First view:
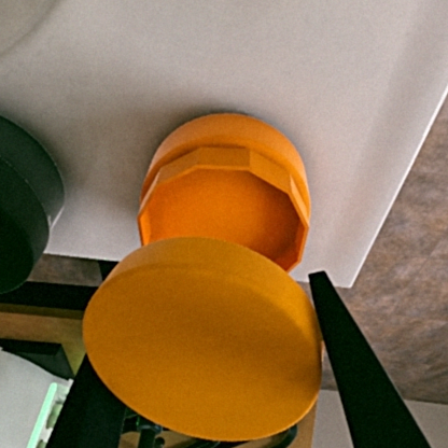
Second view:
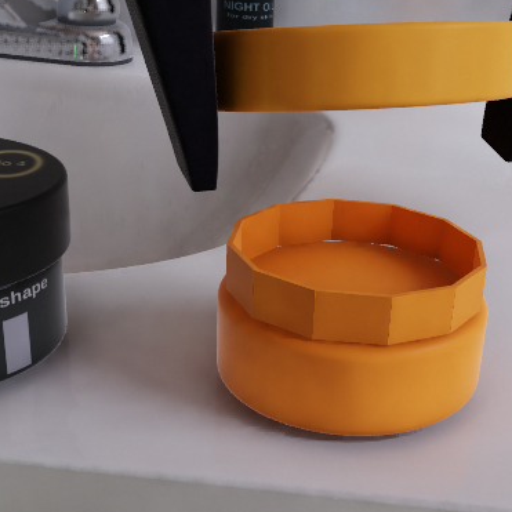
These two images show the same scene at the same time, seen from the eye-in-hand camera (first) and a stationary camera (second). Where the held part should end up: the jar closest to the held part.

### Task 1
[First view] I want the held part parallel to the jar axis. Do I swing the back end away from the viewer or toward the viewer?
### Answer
away
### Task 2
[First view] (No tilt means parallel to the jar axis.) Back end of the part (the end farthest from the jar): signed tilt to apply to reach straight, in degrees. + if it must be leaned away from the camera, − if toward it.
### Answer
10°
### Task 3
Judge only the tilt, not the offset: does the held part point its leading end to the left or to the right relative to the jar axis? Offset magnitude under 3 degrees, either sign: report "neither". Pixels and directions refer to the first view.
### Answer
right
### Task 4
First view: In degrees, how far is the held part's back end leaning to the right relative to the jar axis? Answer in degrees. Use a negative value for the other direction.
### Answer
-8
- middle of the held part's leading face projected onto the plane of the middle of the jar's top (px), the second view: (349, 252)
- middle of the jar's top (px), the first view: (220, 240)
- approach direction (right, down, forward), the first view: [0.11, -0.70, 0.70]
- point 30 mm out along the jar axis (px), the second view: (367, 127)
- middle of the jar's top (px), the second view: (358, 241)
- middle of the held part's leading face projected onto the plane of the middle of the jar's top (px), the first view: (215, 255)
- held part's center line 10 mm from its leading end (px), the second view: (358, 56)
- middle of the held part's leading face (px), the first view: (206, 331)
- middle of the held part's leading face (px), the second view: (361, 101)
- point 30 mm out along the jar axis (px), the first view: (214, 298)
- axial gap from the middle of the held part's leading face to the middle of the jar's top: 0.0380 m
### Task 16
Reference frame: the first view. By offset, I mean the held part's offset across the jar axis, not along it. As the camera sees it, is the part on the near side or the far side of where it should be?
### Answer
the far side
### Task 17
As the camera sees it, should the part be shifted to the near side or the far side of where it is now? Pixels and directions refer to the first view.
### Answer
the near side
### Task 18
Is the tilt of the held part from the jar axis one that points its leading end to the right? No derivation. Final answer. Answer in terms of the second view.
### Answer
yes
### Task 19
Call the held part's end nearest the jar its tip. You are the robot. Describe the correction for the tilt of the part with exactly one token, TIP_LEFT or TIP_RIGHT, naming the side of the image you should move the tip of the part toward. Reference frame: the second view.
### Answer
TIP_LEFT
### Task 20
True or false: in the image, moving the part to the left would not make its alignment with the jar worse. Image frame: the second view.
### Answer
False
